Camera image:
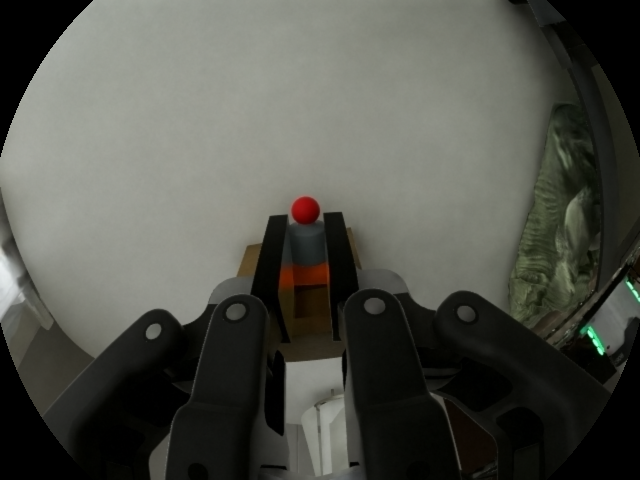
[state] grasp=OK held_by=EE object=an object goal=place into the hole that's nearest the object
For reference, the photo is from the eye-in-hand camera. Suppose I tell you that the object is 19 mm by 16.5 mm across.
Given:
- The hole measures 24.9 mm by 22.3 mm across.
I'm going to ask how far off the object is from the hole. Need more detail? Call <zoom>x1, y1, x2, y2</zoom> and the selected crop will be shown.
<zoom>230, 160, 410, 340</zoom>
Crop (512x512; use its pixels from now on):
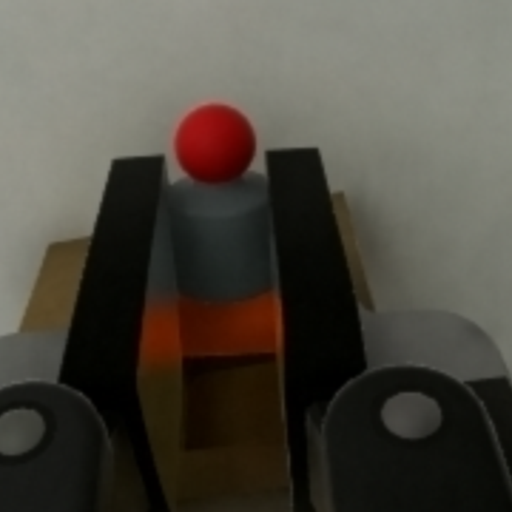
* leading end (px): (230, 320)
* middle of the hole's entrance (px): (241, 372)
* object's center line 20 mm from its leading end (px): (217, 189)
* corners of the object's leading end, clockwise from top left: (181, 287), (282, 281), (290, 358), (170, 364)
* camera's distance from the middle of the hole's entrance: 9.0 cm
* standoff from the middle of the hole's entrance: 5.3 mm
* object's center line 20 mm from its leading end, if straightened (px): (196, 200)
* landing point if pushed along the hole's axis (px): (238, 346)

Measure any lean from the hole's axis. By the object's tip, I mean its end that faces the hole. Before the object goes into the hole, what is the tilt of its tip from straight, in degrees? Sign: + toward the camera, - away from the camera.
+5.0°

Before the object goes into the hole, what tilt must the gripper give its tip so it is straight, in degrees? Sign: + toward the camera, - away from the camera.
-5.0°

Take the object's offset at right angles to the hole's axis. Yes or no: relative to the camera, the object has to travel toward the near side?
Yes

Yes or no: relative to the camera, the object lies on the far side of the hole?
Yes

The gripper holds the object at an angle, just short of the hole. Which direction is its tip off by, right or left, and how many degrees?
Left, 8.4 degrees

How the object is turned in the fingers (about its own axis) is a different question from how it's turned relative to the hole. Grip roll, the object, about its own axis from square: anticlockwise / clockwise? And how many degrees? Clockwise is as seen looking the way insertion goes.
1.2° clockwise
